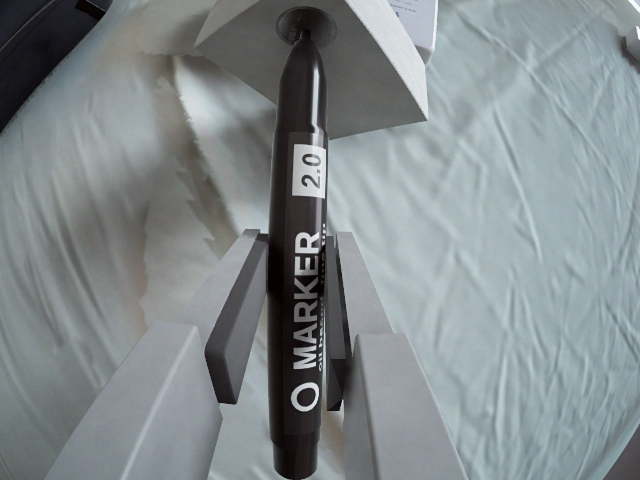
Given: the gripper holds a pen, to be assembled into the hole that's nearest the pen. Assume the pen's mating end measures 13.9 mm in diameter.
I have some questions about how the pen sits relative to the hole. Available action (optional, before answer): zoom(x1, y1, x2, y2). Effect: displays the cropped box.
zoom(190, 0, 390, 200)
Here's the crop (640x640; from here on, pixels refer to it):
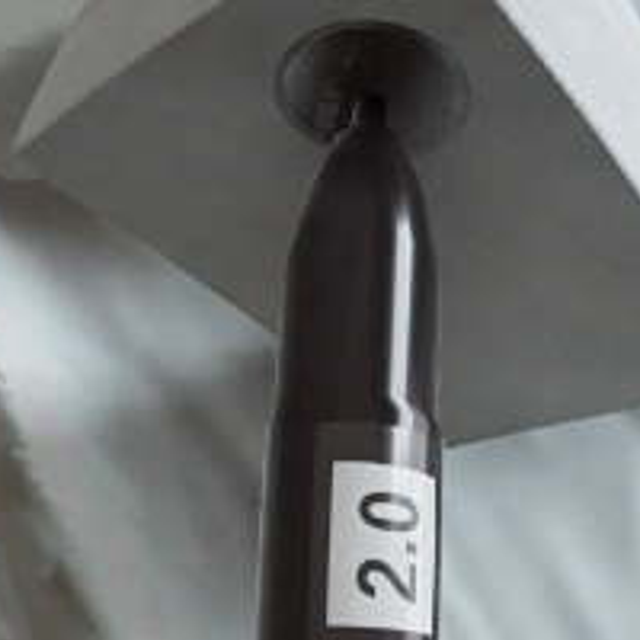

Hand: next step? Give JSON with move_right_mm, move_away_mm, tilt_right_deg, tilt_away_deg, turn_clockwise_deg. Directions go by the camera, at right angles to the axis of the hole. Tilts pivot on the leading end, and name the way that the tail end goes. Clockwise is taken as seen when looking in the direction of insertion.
{"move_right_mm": 0.0, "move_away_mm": 0.4, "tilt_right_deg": -7, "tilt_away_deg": -8, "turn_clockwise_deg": 0}
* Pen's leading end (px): (372, 93)
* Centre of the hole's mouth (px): (372, 94)
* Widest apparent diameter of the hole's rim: 178 px
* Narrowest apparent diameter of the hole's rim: 124 px
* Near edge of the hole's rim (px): (387, 30)
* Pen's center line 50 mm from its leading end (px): (349, 573)
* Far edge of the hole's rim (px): (359, 152)
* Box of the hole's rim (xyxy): [284, 28, 461, 154]
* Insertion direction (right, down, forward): [0.11, -0.98, 0.18]
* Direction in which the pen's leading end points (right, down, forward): [0.02, -1.00, 0.03]
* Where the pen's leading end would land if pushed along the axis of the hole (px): (372, 92)
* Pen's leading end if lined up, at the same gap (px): (371, 96)
